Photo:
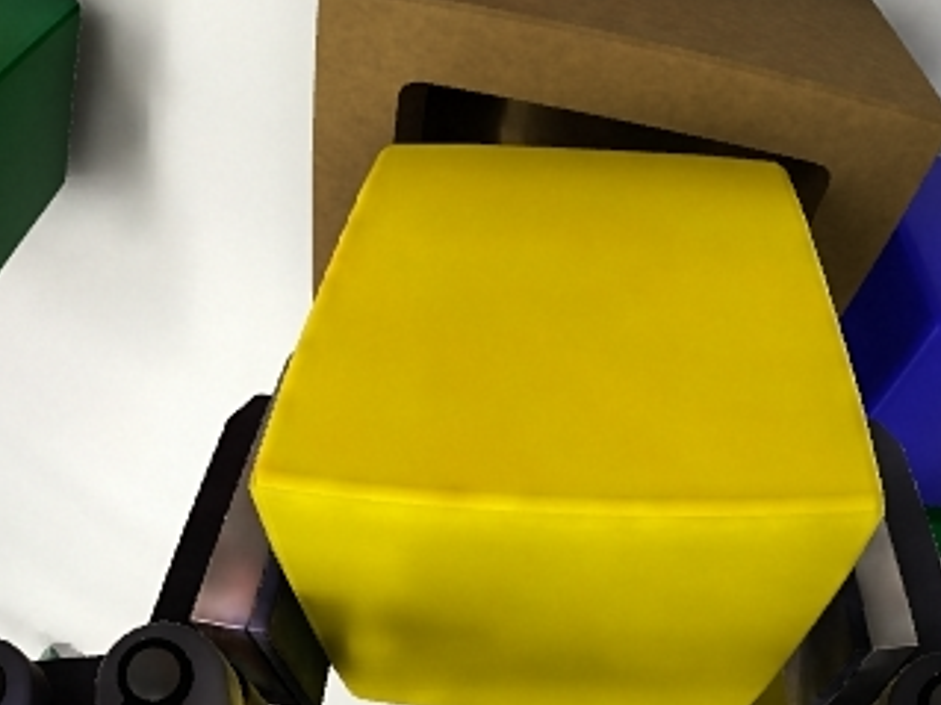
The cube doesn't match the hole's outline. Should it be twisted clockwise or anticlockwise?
clockwise
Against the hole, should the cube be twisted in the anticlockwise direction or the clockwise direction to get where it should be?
clockwise
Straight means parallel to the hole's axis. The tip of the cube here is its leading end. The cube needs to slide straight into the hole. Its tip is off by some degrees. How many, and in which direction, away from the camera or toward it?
3 degrees, away from the camera.
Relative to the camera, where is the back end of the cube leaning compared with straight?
Toward the camera
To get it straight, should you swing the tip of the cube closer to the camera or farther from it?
closer
